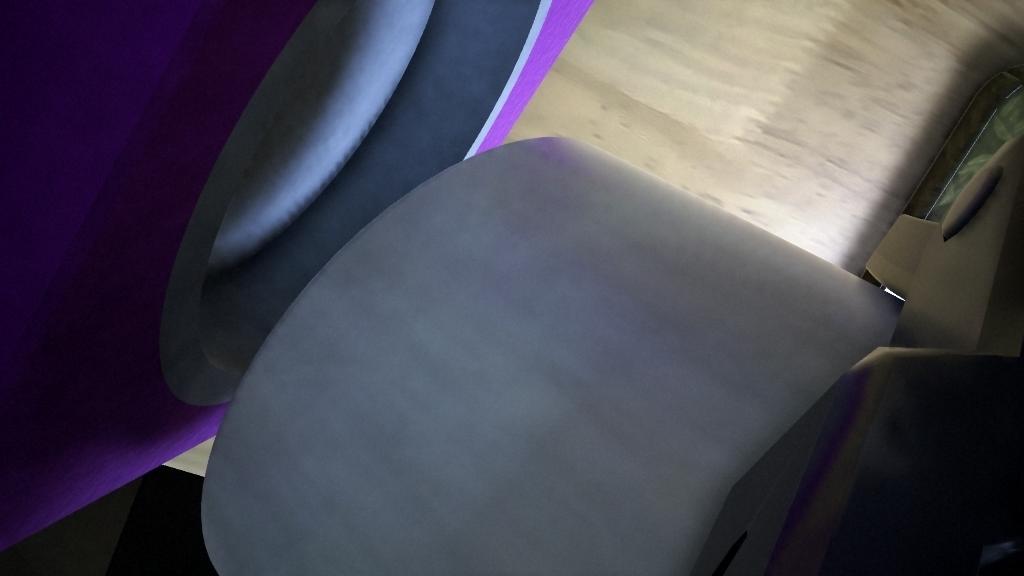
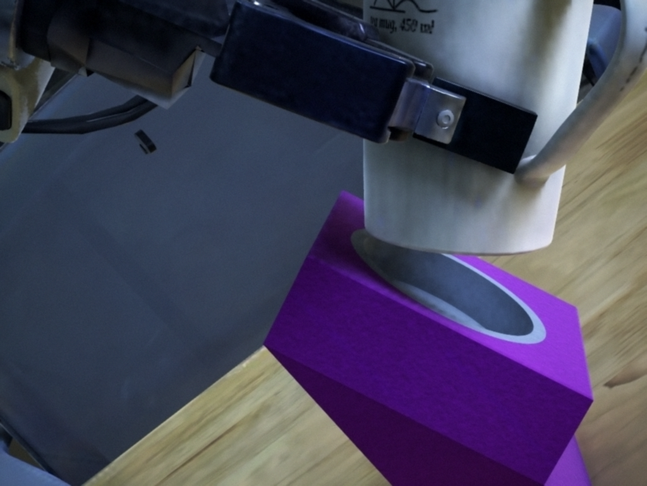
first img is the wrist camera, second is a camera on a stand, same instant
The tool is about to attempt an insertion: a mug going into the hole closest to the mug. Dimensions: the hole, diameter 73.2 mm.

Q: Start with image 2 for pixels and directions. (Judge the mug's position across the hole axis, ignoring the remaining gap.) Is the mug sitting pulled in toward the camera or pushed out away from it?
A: Pulled in toward the camera, 20.0 mm.
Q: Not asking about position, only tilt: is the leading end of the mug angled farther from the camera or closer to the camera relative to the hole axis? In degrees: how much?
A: 0 deg
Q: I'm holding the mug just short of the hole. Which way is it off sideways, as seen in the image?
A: Left.
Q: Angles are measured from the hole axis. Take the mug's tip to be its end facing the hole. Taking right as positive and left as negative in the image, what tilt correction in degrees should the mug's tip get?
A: -23°
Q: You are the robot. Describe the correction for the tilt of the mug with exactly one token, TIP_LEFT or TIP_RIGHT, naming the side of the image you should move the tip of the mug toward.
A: TIP_LEFT
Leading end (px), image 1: x=445, y=375
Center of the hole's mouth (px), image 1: x=397, y=149
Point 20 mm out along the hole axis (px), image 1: x=519, y=233
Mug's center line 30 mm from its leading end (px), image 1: x=625, y=536
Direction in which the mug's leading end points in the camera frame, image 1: [-0.70, -0.54, 0.46]
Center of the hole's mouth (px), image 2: x=448, y=283
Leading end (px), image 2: x=457, y=235
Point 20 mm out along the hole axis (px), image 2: x=472, y=238
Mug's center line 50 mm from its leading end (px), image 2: x=468, y=99
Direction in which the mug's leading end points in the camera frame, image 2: [-0.06, 0.97, 0.22]
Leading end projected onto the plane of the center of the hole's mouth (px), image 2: x=428, y=289
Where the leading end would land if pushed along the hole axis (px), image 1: x=301, y=271
